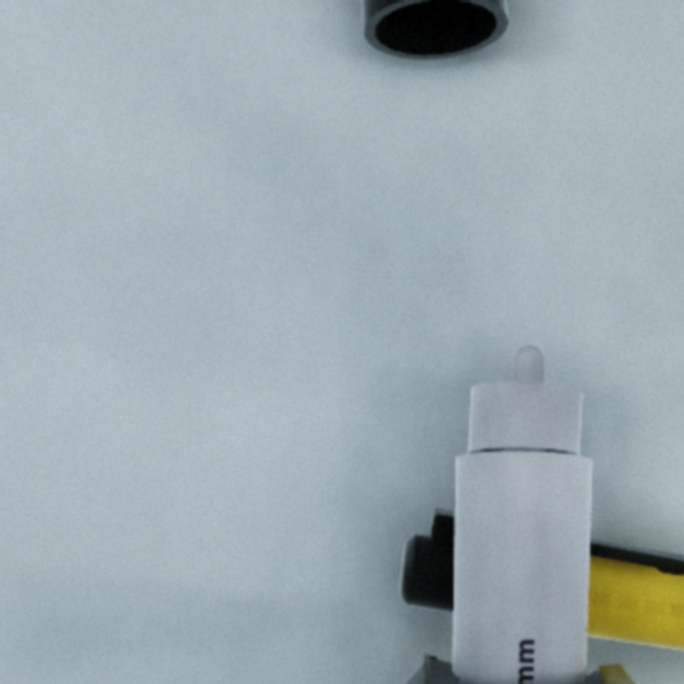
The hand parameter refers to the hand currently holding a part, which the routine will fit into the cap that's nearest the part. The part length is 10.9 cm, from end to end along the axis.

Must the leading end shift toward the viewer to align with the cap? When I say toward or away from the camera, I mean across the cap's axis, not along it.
No
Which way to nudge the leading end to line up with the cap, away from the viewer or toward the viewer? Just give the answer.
Away
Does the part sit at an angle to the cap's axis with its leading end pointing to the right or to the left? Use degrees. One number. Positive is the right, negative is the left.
6
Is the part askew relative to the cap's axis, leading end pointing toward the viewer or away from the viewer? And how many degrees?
Away, 2°
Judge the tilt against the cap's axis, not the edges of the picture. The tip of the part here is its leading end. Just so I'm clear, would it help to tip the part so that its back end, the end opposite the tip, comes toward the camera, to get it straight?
No
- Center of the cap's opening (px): (436, 28)
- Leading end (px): (529, 344)
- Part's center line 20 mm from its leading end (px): (525, 520)
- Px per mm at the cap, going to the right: 8.7
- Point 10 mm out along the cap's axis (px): (444, 118)
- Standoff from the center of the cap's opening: 37 mm
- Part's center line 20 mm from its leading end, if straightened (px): (544, 520)
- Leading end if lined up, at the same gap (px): (465, 356)
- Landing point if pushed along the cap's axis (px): (500, 6)
